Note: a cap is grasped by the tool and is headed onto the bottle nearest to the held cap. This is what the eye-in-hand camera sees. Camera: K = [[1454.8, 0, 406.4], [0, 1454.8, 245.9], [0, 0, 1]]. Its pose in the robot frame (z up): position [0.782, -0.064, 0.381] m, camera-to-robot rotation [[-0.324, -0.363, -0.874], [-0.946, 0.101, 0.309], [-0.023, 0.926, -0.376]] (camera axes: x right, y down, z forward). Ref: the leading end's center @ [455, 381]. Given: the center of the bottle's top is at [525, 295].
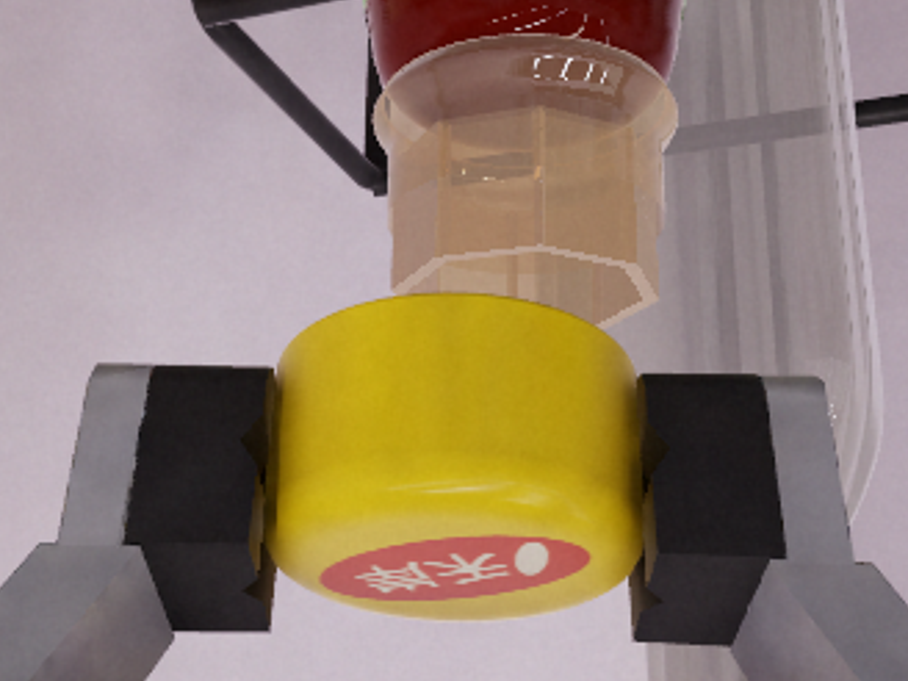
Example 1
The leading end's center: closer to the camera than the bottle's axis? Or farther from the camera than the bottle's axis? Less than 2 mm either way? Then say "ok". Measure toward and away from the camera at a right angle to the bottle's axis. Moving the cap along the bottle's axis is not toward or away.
closer

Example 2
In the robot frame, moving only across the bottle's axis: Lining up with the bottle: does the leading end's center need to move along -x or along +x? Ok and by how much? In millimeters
-x, 11.4 mm

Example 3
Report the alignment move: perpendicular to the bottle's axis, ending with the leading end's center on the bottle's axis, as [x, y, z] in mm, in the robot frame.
[-11.4, -3.4, 0.0]

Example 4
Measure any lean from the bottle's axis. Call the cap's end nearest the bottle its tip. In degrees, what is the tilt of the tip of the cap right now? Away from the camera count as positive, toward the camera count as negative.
+11°

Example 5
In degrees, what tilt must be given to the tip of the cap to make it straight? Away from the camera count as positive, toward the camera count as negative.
-11°

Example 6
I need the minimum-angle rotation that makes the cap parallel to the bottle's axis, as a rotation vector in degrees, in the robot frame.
[-3, -10, 0]

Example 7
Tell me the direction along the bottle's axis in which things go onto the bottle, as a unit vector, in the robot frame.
[0.00, 0.00, -1.00]

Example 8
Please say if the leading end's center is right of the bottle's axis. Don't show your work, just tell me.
no

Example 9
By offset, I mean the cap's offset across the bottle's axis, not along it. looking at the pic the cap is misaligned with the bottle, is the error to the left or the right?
to the left
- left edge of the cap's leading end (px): [277, 379]
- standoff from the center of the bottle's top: 11.7 mm
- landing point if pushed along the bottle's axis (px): [457, 255]
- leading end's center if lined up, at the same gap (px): [526, 413]
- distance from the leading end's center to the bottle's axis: 11.9 mm
